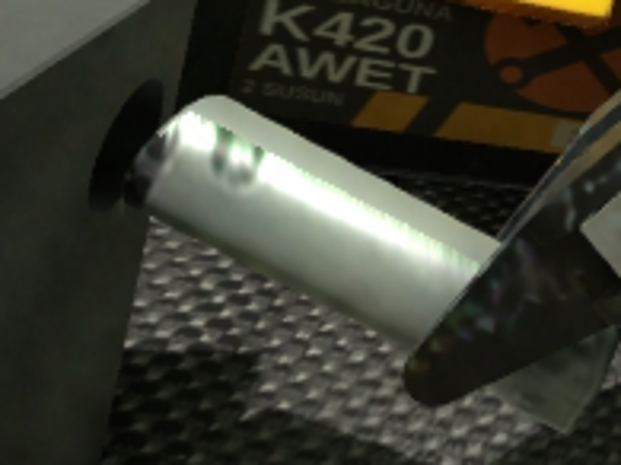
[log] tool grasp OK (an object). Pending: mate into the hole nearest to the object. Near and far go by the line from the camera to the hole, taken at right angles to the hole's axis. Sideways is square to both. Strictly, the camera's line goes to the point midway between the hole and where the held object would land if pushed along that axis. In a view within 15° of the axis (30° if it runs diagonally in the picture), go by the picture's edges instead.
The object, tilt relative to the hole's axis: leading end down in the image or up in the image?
Up
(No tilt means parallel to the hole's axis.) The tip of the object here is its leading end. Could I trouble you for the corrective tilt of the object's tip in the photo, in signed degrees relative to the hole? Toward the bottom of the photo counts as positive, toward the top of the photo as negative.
+20.7°
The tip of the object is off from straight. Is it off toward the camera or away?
away
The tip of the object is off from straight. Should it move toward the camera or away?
toward
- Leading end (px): [173, 145]
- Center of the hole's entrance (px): [128, 143]
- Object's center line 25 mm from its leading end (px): [325, 224]
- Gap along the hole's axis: 5.3 mm
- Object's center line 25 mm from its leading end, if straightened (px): [357, 164]
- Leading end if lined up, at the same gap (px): [172, 148]
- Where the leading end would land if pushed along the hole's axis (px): [129, 140]
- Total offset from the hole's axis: 0.4 mm
